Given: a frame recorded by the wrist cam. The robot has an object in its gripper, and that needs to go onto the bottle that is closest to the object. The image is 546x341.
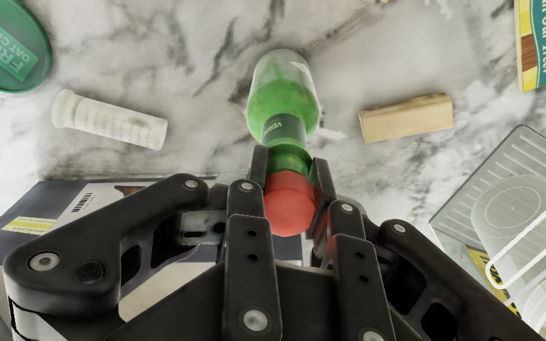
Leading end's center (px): [285, 194]
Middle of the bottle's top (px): [285, 188]
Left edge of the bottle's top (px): [261, 188]
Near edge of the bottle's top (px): [284, 168]
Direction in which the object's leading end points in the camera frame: [0.01, -0.45, 0.89]
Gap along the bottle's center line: 4.3 mm
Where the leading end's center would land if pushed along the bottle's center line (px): [285, 189]
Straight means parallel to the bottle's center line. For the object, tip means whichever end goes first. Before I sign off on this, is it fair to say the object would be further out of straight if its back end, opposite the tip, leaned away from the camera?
No
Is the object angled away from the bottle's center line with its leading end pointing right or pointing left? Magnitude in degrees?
1 degree left
